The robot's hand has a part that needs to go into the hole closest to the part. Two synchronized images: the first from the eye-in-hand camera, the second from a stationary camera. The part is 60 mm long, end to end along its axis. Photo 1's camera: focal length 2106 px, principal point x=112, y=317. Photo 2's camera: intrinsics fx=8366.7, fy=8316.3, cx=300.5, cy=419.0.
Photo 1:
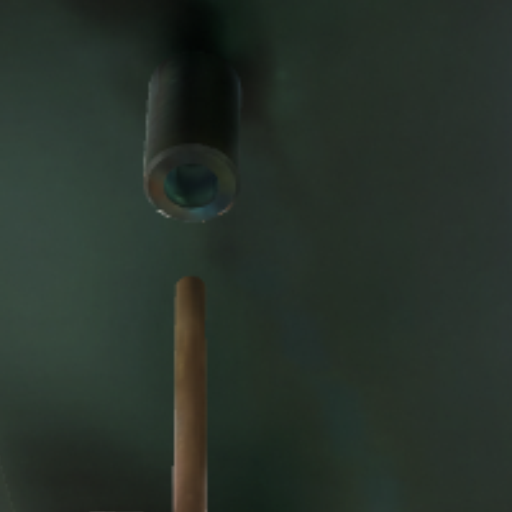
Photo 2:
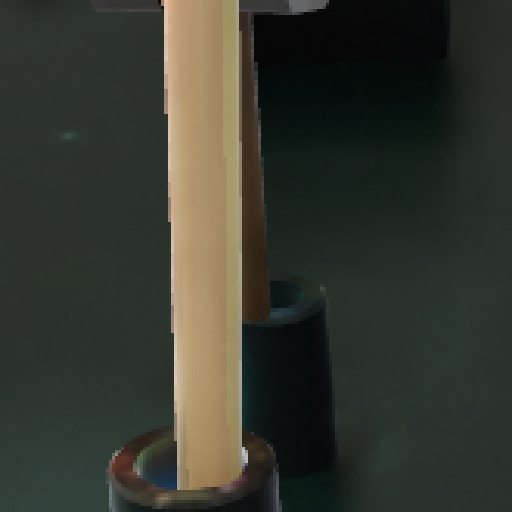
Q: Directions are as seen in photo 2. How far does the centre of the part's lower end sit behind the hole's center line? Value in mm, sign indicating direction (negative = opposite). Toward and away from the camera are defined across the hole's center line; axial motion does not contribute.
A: -8
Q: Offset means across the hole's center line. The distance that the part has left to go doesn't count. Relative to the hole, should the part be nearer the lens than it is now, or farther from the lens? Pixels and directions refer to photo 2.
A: Farther
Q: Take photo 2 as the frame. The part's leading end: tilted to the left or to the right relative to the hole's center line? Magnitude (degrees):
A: 1.1° left
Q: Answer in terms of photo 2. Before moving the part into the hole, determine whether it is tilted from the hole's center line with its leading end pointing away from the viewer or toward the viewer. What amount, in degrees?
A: 0.3° away
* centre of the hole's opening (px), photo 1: x=191, y=186
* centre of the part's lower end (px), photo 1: x=190, y=285
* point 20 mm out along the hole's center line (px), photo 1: x=186, y=347
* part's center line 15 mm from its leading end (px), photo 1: x=190, y=408
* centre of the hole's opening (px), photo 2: x=273, y=295
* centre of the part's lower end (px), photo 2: x=254, y=315
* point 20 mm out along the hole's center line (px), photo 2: x=253, y=63
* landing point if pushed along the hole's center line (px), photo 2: x=257, y=348
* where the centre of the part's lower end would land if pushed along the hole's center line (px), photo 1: x=191, y=264
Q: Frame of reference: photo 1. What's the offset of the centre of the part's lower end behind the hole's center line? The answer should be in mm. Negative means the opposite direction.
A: 8
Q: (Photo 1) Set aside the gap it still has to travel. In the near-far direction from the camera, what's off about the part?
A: It's too far from the camera.
